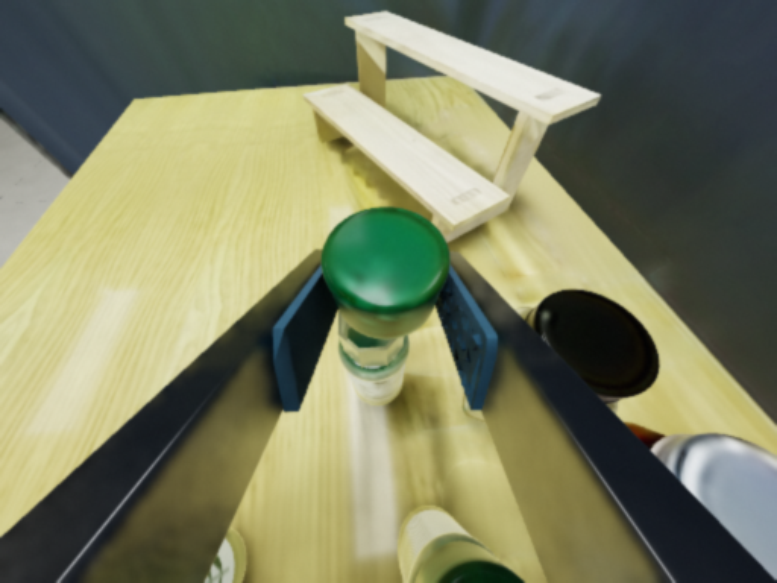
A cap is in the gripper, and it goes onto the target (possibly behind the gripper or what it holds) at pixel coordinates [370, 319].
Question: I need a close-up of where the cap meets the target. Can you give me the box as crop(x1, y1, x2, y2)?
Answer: crop(300, 180, 510, 390)
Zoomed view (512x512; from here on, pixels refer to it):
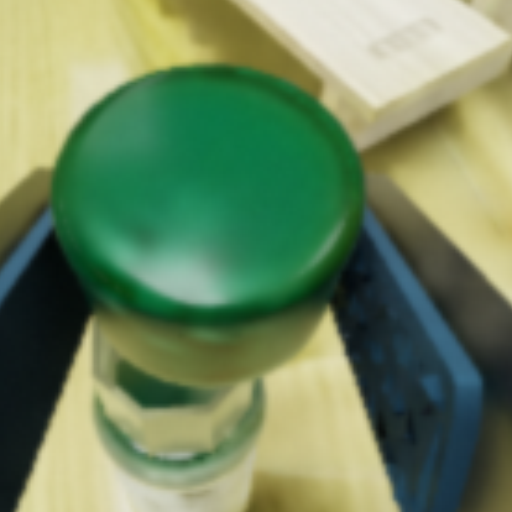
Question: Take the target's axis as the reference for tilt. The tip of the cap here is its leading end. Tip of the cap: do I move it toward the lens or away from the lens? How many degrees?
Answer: Toward the lens, 4.8°
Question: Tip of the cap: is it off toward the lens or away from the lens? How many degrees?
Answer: Away from the lens, 4.8°
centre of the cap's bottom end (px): [209, 271]
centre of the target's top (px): [171, 338]
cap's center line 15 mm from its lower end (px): [208, 212]
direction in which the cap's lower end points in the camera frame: [0.00, 0.47, 0.88]
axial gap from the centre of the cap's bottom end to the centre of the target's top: 20 mm
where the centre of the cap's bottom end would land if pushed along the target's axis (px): [209, 335]
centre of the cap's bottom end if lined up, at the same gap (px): [165, 274]
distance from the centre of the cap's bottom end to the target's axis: 6 mm
